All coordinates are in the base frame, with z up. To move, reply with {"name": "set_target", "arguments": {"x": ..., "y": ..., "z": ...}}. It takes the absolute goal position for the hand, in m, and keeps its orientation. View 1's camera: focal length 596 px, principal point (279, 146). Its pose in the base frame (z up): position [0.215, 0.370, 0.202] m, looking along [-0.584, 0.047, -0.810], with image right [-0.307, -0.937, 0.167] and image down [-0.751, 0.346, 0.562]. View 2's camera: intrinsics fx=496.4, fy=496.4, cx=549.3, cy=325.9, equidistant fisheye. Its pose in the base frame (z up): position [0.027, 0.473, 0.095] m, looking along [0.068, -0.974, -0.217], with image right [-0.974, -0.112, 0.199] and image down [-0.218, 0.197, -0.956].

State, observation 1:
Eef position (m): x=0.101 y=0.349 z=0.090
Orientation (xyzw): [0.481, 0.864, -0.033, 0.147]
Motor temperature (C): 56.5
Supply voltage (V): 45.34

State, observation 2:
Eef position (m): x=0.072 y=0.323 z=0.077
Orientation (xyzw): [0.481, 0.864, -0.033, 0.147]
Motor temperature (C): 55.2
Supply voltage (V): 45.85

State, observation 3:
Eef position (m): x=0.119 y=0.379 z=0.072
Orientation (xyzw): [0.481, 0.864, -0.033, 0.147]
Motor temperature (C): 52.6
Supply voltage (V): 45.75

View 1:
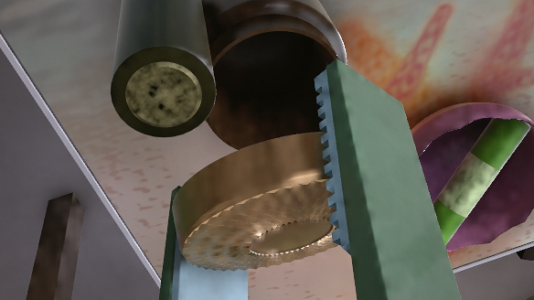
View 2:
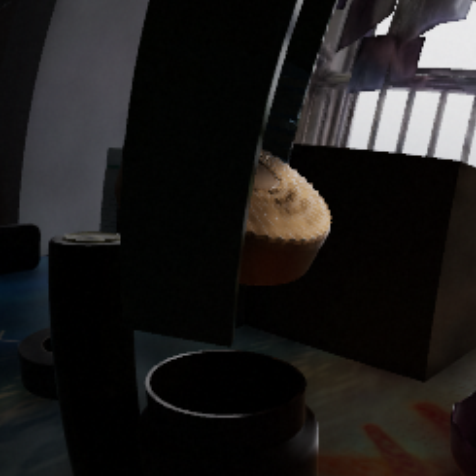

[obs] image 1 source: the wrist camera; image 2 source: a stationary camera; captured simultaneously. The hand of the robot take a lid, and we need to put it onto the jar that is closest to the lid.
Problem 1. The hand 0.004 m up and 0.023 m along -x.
{"name": "set_target", "arguments": {"x": 0.096, "y": 0.379, "z": 0.076}}
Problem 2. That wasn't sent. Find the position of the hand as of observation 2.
x=0.072 y=0.323 z=0.077
